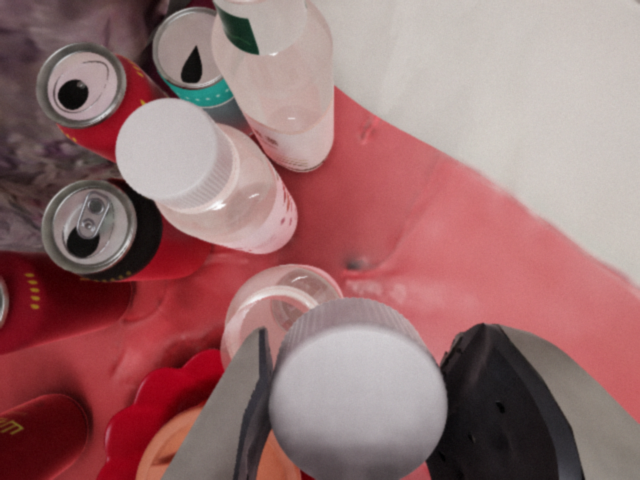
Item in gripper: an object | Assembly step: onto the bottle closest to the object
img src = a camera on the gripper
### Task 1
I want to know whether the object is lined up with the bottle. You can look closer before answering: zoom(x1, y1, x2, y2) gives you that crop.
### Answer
zoom(160, 130, 510, 480)
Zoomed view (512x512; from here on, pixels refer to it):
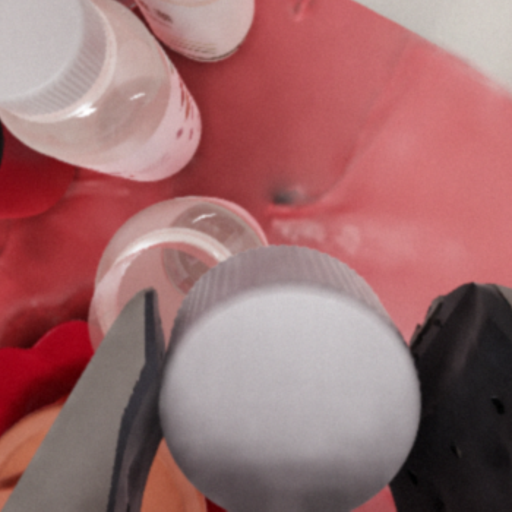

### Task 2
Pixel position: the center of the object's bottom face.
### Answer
(280, 350)

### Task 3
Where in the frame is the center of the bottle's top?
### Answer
(171, 306)

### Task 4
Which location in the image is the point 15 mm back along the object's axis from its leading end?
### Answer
(288, 401)

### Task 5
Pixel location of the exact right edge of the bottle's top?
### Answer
(244, 307)

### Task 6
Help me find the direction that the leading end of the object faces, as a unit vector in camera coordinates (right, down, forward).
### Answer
[0.01, -0.13, 0.99]

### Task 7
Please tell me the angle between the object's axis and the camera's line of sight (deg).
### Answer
30°

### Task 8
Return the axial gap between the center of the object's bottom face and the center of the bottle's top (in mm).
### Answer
41.6 mm

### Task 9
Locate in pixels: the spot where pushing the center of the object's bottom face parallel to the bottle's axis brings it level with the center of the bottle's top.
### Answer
(271, 303)

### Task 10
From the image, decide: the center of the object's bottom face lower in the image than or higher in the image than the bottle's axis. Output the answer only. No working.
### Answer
Higher

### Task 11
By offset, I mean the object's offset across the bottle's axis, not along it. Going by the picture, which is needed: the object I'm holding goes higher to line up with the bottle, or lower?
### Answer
lower

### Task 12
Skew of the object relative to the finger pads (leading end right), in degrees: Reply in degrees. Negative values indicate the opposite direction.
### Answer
0

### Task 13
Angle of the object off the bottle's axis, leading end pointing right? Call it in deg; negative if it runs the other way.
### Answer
-1

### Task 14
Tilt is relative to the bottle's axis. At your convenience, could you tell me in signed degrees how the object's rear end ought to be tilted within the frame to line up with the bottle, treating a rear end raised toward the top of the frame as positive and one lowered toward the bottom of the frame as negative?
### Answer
+13°

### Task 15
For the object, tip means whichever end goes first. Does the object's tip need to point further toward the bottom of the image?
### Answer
Yes

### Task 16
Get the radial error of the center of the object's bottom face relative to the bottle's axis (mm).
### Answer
28.5 mm
